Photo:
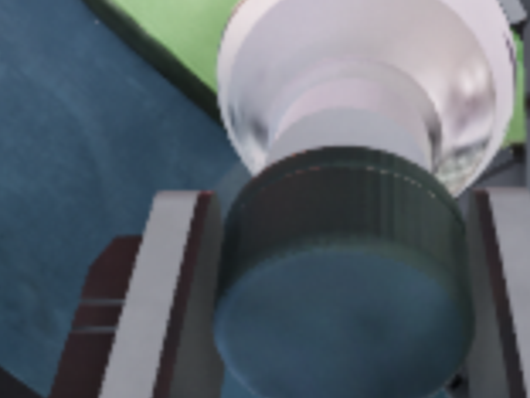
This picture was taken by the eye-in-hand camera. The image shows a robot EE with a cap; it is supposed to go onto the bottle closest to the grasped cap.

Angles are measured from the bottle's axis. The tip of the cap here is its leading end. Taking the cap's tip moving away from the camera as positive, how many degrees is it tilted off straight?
-10°
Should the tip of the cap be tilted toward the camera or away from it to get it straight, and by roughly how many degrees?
Away from the camera, 10°
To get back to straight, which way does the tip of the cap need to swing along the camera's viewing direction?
Away from the camera
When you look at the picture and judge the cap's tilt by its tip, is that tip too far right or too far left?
The tip is too far left.
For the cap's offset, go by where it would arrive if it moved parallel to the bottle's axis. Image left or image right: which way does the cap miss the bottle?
Image right
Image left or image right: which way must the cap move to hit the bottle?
Image left
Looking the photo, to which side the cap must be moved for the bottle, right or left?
Left
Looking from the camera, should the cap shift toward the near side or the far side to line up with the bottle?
Far side
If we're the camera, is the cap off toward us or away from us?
toward us
